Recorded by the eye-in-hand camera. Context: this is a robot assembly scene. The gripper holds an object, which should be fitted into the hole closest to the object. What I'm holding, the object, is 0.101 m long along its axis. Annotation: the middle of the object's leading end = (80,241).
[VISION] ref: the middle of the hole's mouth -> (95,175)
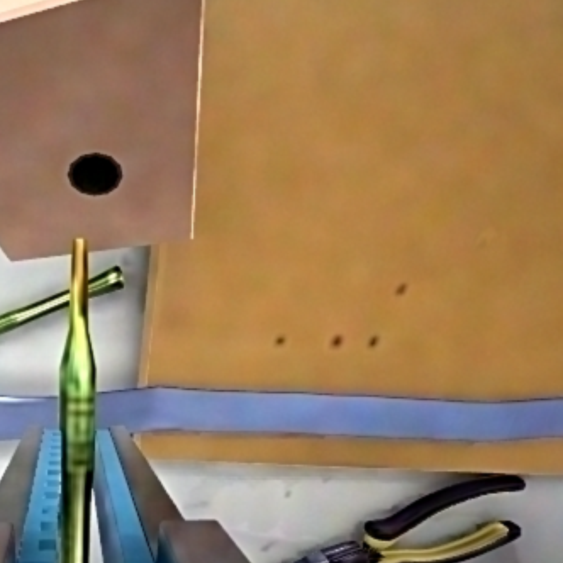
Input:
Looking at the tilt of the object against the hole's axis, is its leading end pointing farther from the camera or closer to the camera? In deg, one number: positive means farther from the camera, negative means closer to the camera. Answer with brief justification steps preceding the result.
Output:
If it were straight, the object would be seen about 57° from end-on
It's seen about 74° from end-on
Its back end leans 74 - 57 = 17° farther from the camera, so its leading end points closer to the camera
=> -17
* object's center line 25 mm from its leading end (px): (77,368)
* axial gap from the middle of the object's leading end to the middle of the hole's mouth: 14.2 mm
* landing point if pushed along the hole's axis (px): (81,174)
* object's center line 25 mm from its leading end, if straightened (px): (77,363)
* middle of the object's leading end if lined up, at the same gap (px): (93,242)
